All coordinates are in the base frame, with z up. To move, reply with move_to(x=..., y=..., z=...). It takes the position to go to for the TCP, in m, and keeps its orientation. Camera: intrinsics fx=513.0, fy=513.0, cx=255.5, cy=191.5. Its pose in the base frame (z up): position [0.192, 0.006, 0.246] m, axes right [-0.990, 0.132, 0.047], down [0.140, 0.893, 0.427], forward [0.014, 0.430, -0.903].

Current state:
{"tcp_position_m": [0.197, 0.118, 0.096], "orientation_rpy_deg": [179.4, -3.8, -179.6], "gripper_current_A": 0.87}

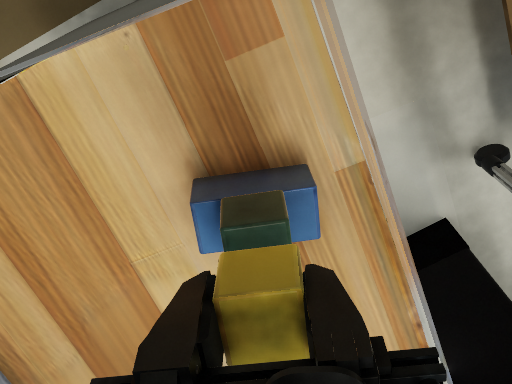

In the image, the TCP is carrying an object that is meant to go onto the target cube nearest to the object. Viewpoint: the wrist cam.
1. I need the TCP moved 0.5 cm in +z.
move_to(x=0.197, y=0.118, z=0.101)

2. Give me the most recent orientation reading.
[179.4, -3.8, -179.6]

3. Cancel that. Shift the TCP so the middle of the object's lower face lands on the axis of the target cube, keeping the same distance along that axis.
move_to(x=0.198, y=0.121, z=0.096)
